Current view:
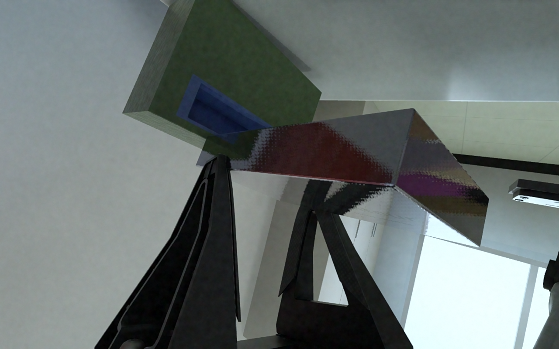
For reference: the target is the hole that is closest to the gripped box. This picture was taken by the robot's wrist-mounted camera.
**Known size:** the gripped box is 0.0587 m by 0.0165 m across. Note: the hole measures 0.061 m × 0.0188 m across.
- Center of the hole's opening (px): x=240, y=127
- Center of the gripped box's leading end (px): x=248, y=172
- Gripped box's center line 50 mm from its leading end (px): x=311, y=178
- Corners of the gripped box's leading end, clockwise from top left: x=207, y=135, x=289, y=176, x=281, y=201, x=194, y=166
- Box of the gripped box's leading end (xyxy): [194, 135, 289, 201]
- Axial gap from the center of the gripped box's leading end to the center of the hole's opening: 8.6 mm
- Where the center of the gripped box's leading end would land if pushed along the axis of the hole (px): x=239, y=170
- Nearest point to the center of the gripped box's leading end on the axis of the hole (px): x=250, y=127
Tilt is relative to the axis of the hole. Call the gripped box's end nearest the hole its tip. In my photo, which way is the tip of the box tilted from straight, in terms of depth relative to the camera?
Away from the camera
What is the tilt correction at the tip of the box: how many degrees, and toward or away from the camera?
6.5° toward the camera
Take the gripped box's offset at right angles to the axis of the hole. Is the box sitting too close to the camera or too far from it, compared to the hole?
Too far
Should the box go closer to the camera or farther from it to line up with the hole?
Closer
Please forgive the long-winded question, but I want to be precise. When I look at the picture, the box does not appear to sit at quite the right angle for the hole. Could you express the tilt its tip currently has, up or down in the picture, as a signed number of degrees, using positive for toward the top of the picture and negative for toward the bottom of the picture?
-4.3°
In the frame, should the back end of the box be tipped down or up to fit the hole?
down
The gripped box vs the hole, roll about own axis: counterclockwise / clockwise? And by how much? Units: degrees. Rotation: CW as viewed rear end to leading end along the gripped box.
Clockwise, 1.6°
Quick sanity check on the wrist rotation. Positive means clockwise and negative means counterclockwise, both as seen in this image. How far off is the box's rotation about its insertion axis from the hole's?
1.6°
